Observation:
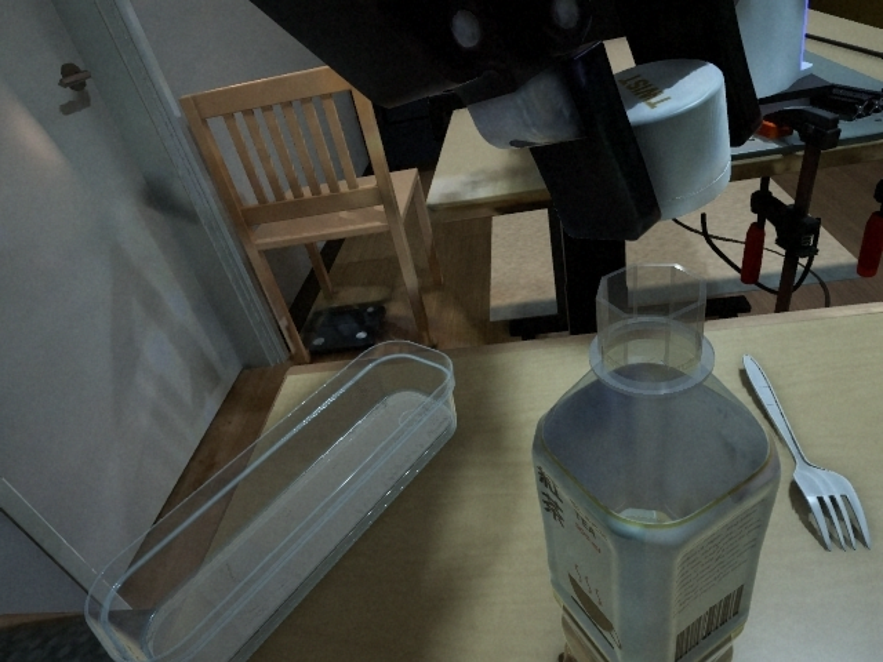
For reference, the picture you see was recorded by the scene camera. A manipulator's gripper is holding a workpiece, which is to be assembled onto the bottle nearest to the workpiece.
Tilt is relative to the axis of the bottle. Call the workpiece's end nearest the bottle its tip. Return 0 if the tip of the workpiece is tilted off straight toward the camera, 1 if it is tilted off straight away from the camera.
1
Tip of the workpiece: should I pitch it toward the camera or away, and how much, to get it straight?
Toward, 8°
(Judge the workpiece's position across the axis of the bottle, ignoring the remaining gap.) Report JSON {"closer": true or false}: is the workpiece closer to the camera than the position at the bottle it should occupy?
{"closer": false}
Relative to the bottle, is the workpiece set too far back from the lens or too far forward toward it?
Too far back from the lens, 6 mm.
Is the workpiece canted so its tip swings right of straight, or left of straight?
Right
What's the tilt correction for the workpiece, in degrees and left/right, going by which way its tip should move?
6° left
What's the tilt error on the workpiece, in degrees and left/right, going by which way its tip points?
6° right
